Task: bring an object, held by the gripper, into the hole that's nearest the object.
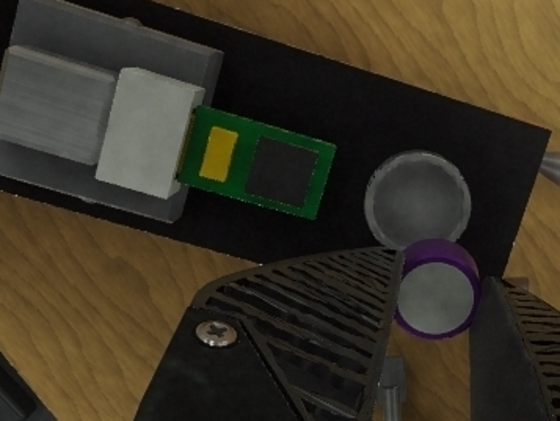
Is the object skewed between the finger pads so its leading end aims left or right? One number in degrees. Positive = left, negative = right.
0

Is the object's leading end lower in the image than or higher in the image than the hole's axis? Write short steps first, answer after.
Leading end at (434, 279), hole at (417, 206)
Gap along the axis ≈ 14.6 mm
Pushed straight in, it lands at (430, 261)
Its miss has a component of 55.3 px toward the bottom of the picture
Scale that way ≈ 4.49 px/mm
Offset = 55.3 / 4.49 = 12.3 mm
Final answer: lower

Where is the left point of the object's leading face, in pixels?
(389, 280)

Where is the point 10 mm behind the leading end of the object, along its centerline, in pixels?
(435, 298)

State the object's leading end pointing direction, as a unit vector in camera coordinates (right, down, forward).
[-0.08, -0.29, 0.95]

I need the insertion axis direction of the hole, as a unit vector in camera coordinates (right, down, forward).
[-0.10, -0.21, 0.97]

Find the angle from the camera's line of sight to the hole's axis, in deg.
11

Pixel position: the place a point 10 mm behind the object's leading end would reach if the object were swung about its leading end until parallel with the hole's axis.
(436, 294)
